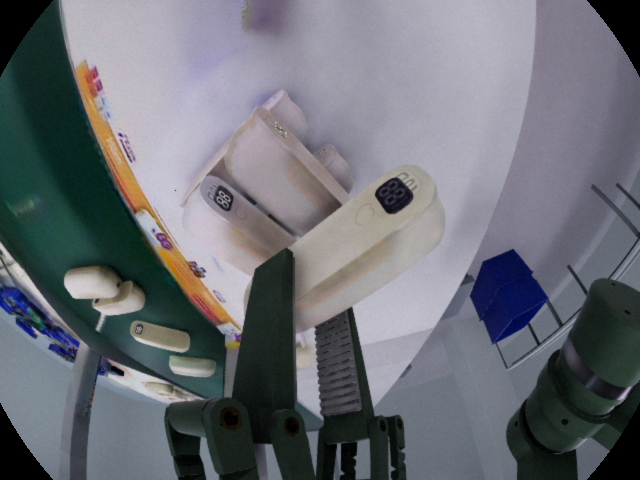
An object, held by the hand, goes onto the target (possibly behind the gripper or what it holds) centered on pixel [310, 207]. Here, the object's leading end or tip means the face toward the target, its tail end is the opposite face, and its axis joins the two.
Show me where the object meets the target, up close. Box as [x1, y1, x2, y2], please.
[160, 0, 490, 330]
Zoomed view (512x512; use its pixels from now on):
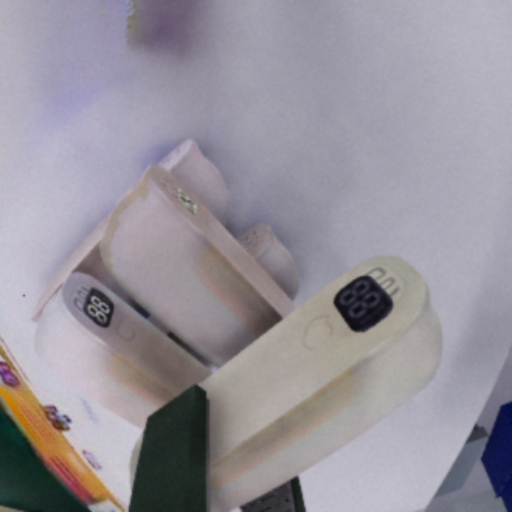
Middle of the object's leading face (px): x=268, y=371
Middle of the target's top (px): x=233, y=321
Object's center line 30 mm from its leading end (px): x=291, y=439
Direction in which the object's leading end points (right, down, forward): [-0.19, -0.65, 0.74]
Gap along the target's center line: 17 mm
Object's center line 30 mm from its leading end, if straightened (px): x=284, y=442
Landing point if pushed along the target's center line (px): x=260, y=340
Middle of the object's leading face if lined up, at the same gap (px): x=238, y=352
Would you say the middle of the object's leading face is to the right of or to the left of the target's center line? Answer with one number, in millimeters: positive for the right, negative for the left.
+8
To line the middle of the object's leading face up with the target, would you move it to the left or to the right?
Left
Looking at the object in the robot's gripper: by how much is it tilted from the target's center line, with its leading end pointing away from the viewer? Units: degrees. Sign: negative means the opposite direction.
+1
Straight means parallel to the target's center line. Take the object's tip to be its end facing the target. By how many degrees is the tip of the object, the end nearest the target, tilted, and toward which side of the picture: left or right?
4° to the left
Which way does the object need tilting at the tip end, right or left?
Right
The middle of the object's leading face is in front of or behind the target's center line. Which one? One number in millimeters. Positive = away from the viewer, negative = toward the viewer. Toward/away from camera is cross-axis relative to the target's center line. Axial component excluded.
+11
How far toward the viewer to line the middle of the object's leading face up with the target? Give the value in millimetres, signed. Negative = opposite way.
+11
